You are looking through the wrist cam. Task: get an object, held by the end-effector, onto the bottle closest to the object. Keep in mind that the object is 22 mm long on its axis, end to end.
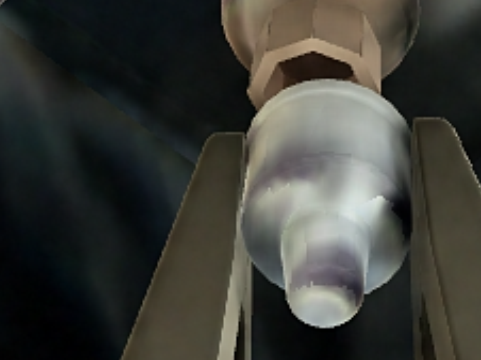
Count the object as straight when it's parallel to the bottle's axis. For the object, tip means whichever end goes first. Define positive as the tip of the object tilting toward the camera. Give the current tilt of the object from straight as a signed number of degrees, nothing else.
-4.2
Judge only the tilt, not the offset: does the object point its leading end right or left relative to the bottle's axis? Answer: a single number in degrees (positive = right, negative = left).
-0.5
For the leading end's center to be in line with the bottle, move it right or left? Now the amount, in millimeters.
left, 2 mm
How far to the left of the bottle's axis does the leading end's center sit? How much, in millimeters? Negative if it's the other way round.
-2
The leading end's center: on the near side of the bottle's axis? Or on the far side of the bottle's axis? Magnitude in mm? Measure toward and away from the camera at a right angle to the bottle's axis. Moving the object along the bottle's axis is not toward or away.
far side, 6 mm
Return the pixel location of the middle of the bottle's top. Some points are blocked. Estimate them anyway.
[313, 94]
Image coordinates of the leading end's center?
[330, 152]
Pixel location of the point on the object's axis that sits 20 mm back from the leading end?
[326, 288]
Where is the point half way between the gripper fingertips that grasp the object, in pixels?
[327, 158]
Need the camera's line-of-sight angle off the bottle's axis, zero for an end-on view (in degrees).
35.1 deg
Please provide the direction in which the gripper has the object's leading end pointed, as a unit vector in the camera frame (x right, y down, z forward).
[0.07, -0.40, 0.91]
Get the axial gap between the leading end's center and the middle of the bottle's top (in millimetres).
1 mm
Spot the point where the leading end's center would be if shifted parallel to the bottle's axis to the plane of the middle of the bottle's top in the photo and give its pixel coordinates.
[331, 145]
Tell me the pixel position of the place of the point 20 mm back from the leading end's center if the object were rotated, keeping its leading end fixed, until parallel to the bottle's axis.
[322, 302]
